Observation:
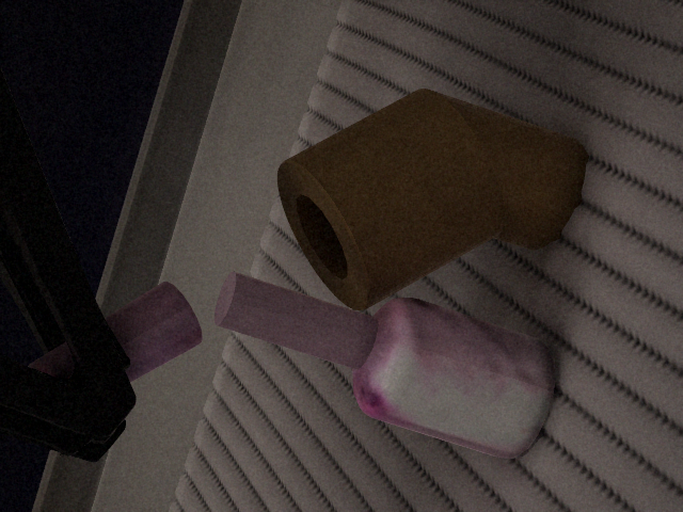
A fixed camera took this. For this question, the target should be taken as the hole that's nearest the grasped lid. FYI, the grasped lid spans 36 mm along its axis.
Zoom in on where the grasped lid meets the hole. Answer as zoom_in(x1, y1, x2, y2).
zoom_in(60, 110, 380, 430)
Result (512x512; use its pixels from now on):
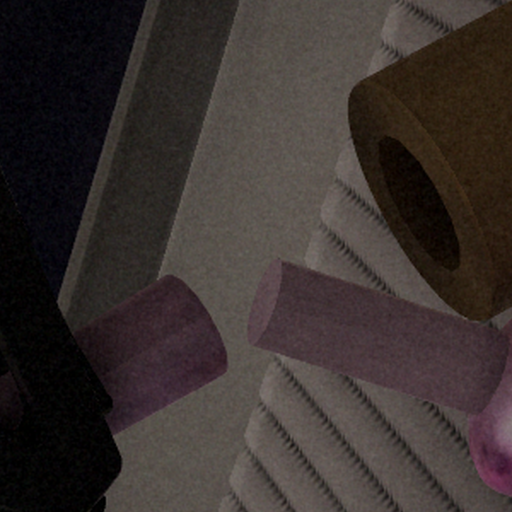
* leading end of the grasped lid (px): (199, 322)
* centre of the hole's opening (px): (418, 203)
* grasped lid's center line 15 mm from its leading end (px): (105, 377)
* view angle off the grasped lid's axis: 75°
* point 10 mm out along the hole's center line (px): (356, 237)
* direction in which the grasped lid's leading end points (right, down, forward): [0.82, -0.48, 0.32]
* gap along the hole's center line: 33.7 mm
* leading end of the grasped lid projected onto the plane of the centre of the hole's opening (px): (410, 207)
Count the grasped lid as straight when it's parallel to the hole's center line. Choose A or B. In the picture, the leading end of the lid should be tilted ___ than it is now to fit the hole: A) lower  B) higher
A
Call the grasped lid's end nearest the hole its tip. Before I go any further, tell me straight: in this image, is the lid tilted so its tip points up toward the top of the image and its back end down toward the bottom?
Yes
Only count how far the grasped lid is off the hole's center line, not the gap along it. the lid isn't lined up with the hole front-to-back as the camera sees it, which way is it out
back, away from the camera
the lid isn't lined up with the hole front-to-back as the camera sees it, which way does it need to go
forward, toward the camera
